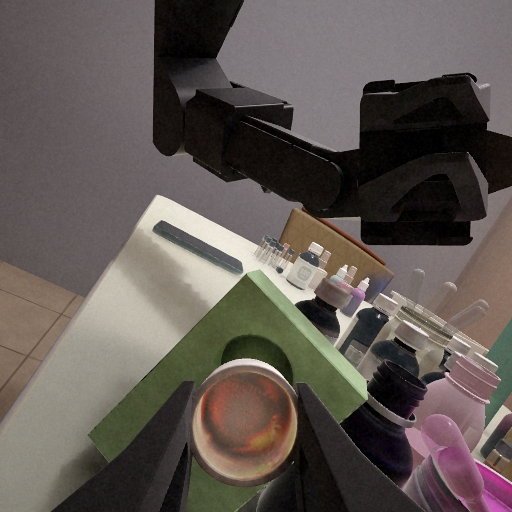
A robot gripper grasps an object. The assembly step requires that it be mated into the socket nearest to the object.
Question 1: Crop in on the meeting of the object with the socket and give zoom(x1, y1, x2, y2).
zoom(150, 262, 400, 512)
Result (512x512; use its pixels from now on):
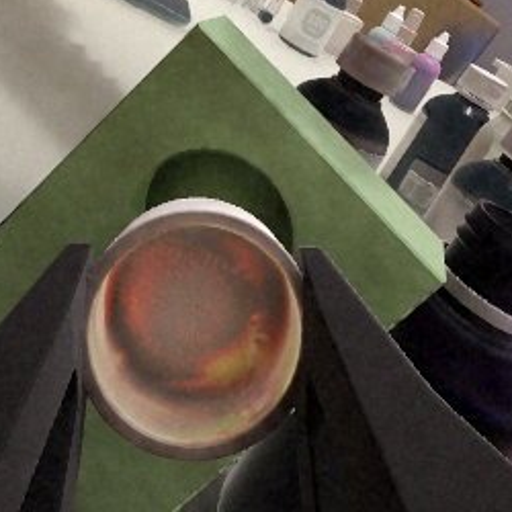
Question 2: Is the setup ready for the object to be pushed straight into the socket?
Not yet. Tilt the object's rear end 15° to the left and 7° toward the bottom of the picture, pivoting on its leading end. Shift the object 6.9 mm to the left and 2.3 mm toward the bottom of the picture. Then guide it straight in.
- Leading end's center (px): (195, 297)
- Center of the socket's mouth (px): (208, 233)
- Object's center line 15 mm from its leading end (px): (195, 331)
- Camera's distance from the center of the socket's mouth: 15.3 cm
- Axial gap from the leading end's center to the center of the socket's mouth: 33.0 mm
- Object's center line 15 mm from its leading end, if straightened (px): (162, 346)
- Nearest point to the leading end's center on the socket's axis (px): (149, 307)
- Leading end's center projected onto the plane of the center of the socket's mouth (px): (245, 223)
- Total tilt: 17°
